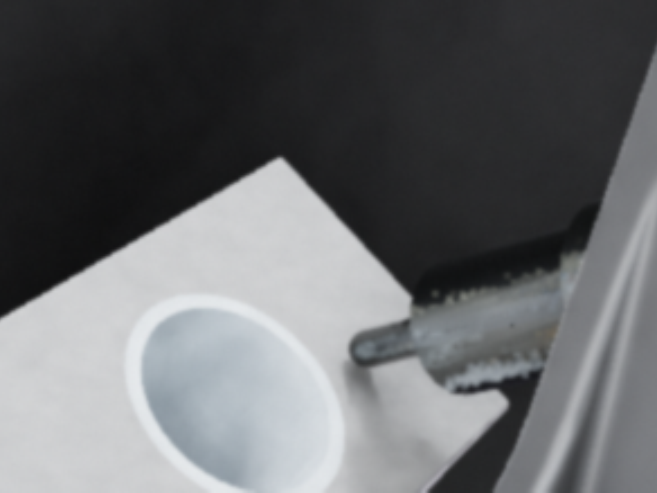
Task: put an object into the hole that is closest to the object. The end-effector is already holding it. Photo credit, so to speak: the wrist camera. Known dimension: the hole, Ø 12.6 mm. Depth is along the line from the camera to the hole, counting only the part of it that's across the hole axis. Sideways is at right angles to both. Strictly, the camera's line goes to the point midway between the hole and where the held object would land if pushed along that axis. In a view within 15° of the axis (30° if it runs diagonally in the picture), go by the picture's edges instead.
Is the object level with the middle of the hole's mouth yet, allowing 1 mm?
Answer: yes
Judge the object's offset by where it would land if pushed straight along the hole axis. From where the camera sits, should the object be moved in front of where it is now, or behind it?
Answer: in front
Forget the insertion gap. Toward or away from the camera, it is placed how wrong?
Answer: Too far away from the camera
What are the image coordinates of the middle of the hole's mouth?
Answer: (238, 397)
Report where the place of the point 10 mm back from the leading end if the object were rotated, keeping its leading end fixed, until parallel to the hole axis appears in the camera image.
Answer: (445, 251)
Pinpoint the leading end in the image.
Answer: (354, 351)
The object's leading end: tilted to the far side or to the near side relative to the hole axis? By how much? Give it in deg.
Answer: 15 degrees to the far side
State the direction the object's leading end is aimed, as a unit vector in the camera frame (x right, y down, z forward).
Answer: [-0.76, 0.31, 0.58]
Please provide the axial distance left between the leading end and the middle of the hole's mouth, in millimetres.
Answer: 0.8
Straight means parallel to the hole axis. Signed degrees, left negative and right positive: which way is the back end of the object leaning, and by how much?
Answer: +22°
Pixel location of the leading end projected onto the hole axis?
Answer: (245, 389)
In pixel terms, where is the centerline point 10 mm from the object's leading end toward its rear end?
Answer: (468, 324)
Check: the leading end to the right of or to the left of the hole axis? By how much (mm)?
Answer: 3.3 mm right
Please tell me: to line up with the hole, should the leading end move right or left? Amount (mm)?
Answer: 3.3 mm left
